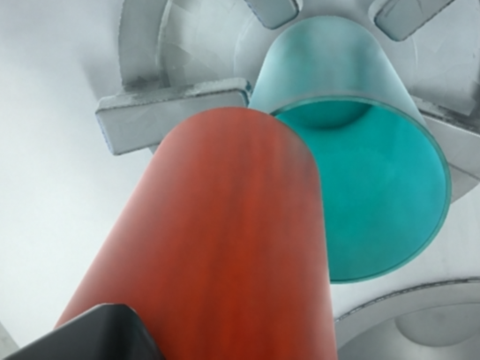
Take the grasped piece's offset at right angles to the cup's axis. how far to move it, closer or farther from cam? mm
farther, 5.6 mm

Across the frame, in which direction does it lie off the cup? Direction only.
left

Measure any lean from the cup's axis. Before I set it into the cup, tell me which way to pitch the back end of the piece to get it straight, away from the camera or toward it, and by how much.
Away from the camera by 8.3°

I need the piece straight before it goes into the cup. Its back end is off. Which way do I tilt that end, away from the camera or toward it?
Away from the camera.

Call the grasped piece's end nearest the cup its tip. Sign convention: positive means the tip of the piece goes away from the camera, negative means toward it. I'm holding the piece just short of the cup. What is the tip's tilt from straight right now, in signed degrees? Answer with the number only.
8.3
